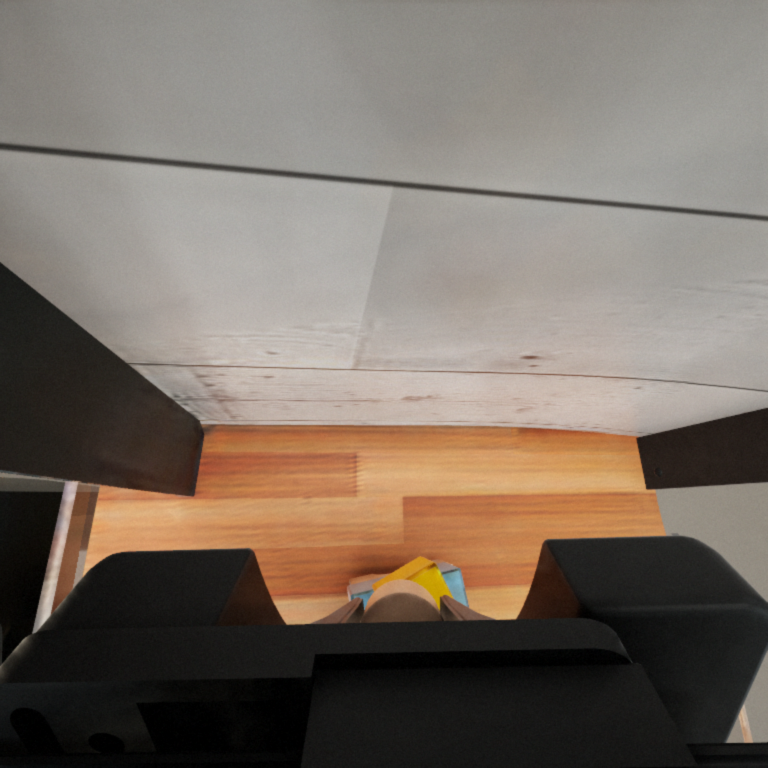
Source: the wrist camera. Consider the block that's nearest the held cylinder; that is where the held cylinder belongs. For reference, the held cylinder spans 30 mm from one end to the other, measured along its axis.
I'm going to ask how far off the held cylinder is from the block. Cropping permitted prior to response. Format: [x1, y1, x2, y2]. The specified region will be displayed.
[280, 460, 520, 700]
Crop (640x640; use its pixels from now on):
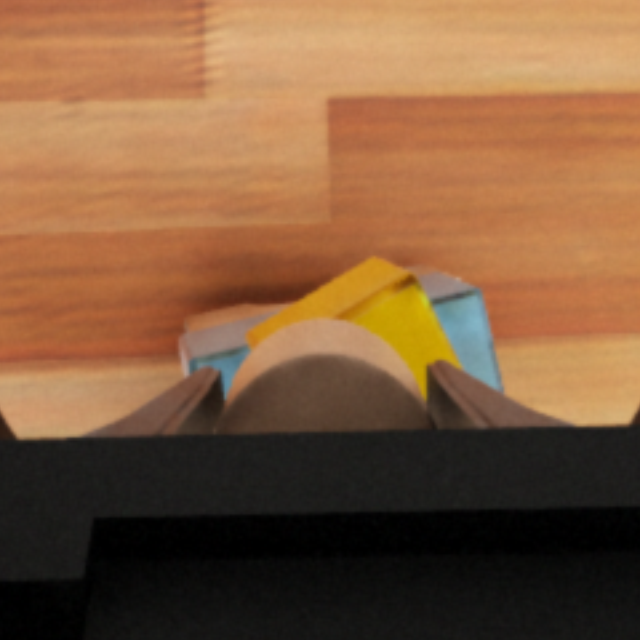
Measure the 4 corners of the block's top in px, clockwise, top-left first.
(263, 362), (415, 270), (498, 435), (345, 537)
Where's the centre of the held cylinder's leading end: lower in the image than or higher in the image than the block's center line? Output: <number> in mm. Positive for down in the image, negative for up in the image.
-2.5
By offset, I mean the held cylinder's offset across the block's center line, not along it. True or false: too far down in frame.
False
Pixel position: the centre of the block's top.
(381, 399)
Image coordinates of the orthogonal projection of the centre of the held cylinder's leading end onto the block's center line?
(431, 445)
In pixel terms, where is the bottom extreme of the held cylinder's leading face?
(326, 550)
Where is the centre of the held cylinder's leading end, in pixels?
(325, 430)
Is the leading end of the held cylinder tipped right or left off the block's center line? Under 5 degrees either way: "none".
right
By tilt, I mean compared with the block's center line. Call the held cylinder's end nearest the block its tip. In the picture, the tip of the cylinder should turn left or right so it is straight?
left
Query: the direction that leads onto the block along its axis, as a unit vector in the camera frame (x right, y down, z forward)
[-0.15, 0.29, 0.94]
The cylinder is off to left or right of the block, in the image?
Left
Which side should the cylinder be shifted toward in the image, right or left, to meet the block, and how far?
Right, 15.5 mm
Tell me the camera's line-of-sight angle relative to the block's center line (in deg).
18
